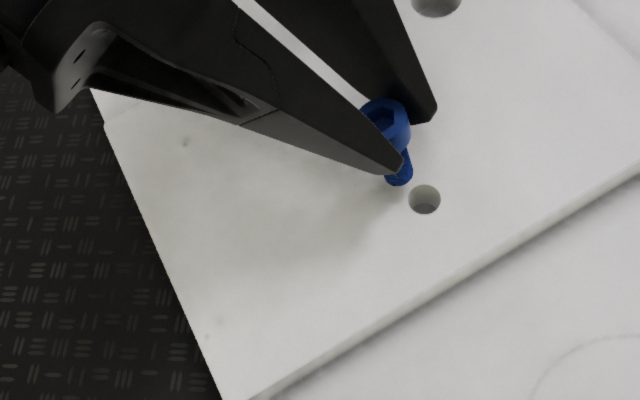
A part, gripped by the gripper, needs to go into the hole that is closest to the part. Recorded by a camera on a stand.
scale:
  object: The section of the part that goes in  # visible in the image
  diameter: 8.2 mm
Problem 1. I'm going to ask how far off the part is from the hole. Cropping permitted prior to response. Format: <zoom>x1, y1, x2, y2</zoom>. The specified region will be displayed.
<zoom>320, 110, 450, 240</zoom>
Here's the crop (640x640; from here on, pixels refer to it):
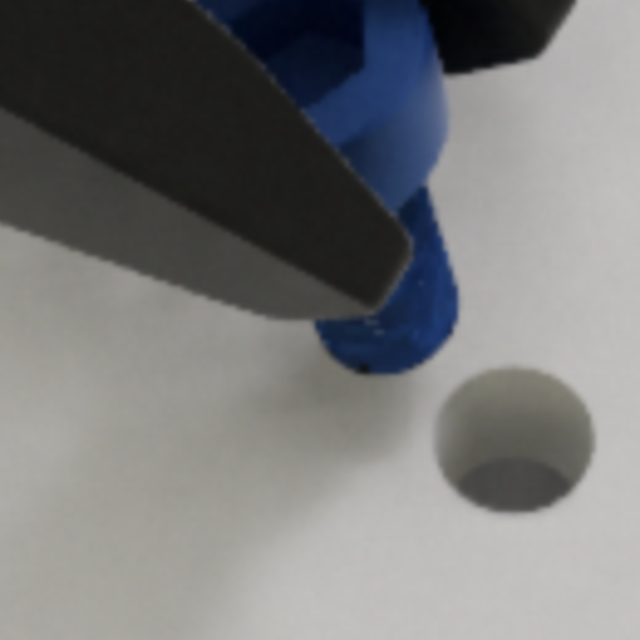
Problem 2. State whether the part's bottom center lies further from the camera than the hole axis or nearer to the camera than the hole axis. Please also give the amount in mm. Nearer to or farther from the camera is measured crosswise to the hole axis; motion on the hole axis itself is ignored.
5.6 mm further
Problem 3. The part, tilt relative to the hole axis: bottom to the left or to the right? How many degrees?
7° right
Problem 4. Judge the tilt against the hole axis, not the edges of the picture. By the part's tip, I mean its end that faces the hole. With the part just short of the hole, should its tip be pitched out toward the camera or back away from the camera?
Back away from the camera
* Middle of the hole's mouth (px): (513, 438)
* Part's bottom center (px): (388, 314)
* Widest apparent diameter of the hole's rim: 158 px
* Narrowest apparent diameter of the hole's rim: 142 px
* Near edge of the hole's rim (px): (517, 511)
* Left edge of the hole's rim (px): (434, 442)
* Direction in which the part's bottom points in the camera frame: [0.29, 0.43, 0.86]
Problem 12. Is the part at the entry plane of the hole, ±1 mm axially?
No
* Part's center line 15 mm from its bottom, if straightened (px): (376, 191)
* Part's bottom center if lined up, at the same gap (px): (513, 398)
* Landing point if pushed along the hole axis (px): (393, 356)
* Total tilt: 8°
